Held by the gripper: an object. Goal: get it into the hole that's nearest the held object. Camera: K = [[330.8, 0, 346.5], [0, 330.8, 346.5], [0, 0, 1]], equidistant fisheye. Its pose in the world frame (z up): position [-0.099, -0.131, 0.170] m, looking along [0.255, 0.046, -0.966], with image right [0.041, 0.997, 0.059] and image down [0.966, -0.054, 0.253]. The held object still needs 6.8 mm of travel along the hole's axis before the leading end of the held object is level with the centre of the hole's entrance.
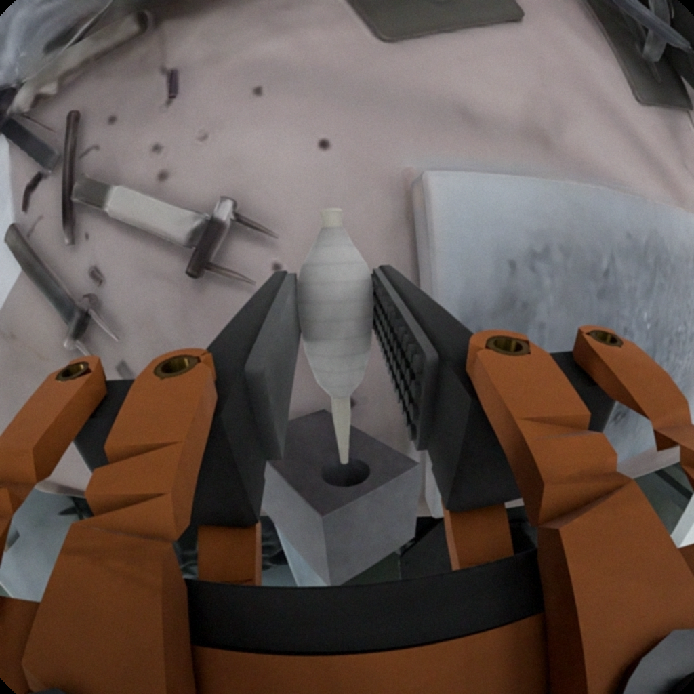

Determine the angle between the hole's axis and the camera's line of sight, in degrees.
54
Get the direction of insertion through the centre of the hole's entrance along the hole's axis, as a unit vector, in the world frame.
[1.00, 0.00, 0.00]
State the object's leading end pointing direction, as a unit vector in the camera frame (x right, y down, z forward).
[0.04, 0.97, 0.25]
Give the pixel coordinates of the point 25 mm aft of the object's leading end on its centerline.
(341,402)
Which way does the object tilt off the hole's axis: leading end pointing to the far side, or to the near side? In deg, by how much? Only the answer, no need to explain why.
0 deg
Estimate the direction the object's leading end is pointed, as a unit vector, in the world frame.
[1.00, 0.00, 0.00]
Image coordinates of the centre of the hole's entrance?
(345,471)
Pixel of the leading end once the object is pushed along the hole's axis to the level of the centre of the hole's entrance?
(345,475)
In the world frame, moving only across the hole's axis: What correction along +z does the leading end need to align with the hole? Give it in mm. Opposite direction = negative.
-3.0
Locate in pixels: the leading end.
(344,461)
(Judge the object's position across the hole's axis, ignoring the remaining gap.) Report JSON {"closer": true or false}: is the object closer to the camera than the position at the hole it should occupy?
{"closer": true}
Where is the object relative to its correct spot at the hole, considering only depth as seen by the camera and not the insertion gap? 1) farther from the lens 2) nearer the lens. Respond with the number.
2
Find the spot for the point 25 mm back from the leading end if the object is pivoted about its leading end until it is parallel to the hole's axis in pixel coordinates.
(341,402)
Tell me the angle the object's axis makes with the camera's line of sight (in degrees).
56
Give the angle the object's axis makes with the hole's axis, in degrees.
0
